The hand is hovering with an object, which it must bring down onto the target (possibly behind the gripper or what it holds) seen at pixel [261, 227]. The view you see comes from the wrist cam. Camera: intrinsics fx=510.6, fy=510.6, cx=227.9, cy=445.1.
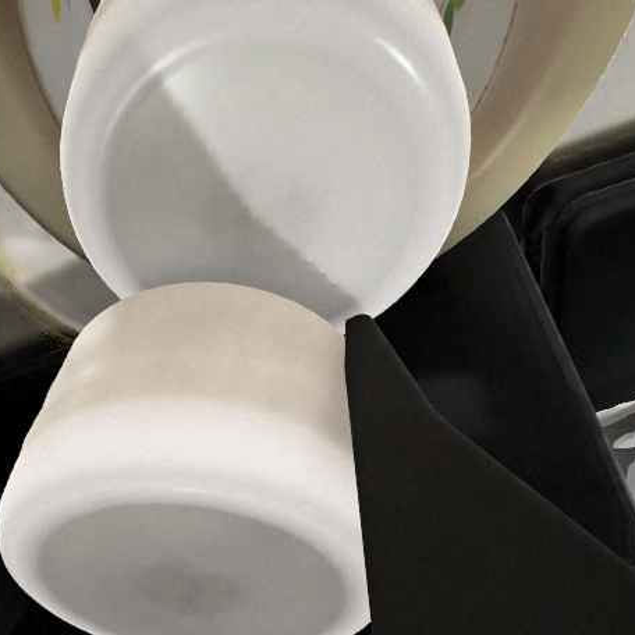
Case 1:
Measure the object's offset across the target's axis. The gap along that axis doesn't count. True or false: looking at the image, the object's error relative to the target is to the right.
False
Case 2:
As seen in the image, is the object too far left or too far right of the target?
Too far left
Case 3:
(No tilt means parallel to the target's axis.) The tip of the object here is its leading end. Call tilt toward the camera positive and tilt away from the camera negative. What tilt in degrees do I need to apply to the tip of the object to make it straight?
+10°
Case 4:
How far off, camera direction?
32 mm too far from the camera.
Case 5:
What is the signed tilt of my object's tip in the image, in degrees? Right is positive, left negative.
4°
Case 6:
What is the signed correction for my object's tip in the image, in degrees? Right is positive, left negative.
-4°
